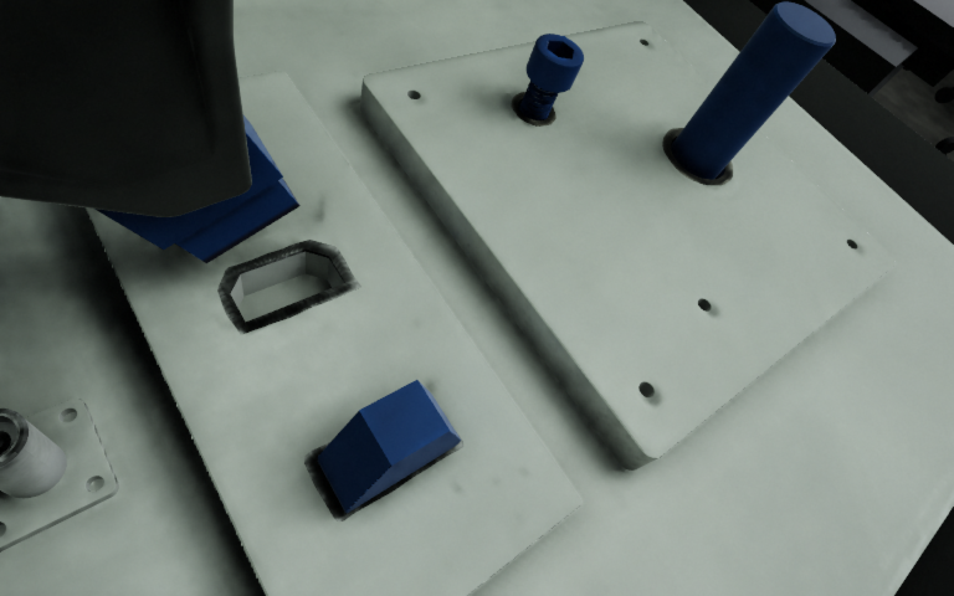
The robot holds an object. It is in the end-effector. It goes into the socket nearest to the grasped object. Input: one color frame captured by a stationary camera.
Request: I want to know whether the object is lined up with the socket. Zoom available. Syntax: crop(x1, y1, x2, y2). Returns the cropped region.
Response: crop(90, 110, 450, 470)
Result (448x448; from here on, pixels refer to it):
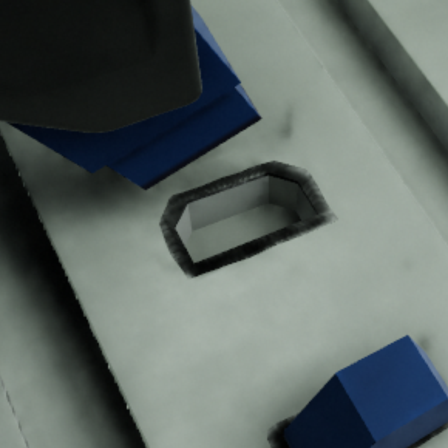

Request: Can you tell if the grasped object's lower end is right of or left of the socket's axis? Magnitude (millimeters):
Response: 6.2 mm left

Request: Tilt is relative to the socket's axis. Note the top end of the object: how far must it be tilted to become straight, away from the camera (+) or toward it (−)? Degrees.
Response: 10°

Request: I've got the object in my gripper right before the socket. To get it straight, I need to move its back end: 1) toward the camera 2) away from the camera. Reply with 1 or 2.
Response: 2

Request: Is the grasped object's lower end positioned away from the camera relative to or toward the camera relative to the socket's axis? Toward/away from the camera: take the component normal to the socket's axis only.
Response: away

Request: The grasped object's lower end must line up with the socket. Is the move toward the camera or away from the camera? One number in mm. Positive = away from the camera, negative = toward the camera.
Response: -7.2

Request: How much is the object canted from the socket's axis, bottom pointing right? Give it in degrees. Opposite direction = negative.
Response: 23

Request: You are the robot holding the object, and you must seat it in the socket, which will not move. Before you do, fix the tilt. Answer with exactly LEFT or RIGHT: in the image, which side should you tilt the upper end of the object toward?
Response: RIGHT

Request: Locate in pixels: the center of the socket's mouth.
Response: [244, 211]

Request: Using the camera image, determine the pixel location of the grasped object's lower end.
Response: [190, 129]

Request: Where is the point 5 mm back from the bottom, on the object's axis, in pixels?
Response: [171, 113]

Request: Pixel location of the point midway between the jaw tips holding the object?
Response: [122, 72]

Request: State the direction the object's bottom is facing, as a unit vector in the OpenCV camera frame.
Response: [0.09, 0.29, 0.95]

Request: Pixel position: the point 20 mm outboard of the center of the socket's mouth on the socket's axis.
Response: [240, 125]

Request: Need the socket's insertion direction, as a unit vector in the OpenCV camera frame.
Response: [-0.26, 0.51, 0.82]

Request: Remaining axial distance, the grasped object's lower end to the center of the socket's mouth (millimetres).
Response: 10.6 mm

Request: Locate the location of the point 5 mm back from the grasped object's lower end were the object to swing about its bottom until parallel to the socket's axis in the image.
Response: [187, 105]

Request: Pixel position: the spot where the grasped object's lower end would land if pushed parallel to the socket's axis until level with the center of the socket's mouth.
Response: [196, 174]
